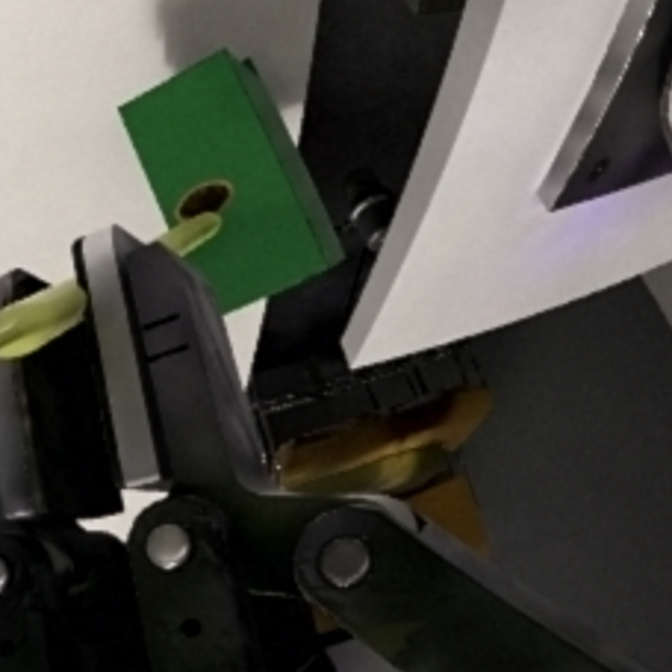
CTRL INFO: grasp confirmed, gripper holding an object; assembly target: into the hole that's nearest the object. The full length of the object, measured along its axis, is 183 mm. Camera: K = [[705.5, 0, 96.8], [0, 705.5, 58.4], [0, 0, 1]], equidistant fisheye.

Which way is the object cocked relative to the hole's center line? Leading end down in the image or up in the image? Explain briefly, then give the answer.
Leading end at (202, 226)
50 mm back along its center line: (143, 261)
If it were straight, that would be at (129, 228)
The difference has a component of 32.1 px down in the image
At about 5.12 px/mm, that's 32.1 / 5.12 = 6.3 mm
Its rear end leans asin(6.3 / 50) = 7° that way, so its leading end points up in the image
Final answer: up
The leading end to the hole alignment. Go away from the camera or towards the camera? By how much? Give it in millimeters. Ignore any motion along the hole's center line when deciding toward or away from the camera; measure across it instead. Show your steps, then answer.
Leading end at (202, 226), hole at (203, 202)
Gap along the axis ≈ 18.7 mm
Pushed straight in, it lands at (221, 226)
Its miss has a component of 18.4 px towards the camera
Scale that way ≈ 3.36 px/mm
Offset = 18.4 / 3.36 = 5.5 mm
Final answer: away, 5.5 mm
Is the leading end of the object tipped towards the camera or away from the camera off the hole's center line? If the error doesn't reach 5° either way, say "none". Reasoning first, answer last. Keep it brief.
Leading end at (202, 226)
50 mm back along its center line: (143, 261)
If it were straight, that would be at (129, 228)
The difference has a component of 14.0 px towards the camera
At about 4.82 px/mm, that's 14.0 / 4.82 = 2.9 mm
Its rear end leans asin(2.9 / 50) = 3° that way, so its leading end points away from the camera
Final answer: none
